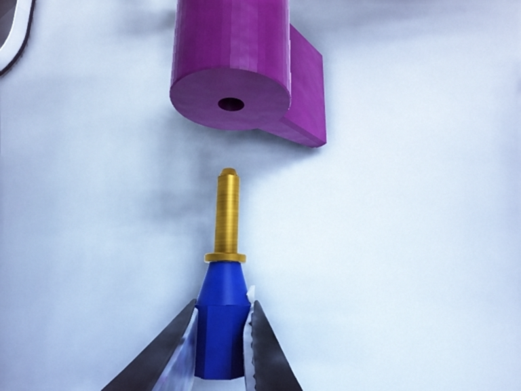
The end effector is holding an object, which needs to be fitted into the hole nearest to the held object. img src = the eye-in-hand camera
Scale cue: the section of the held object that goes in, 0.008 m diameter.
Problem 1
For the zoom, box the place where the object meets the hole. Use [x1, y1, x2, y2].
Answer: [160, 70, 380, 290]
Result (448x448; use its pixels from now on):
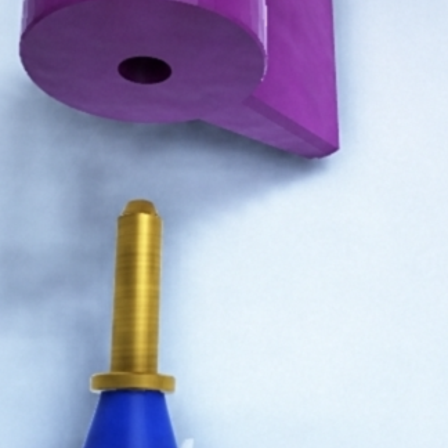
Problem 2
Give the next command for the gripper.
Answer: Shift the object 15.6 mm toward the camera. Then slide it straight in.
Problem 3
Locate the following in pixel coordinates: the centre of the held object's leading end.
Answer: (140, 203)
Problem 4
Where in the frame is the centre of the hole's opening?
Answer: (144, 70)
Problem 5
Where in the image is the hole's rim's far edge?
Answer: (144, 84)
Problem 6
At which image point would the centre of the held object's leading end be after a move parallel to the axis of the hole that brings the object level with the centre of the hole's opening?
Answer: (143, 114)
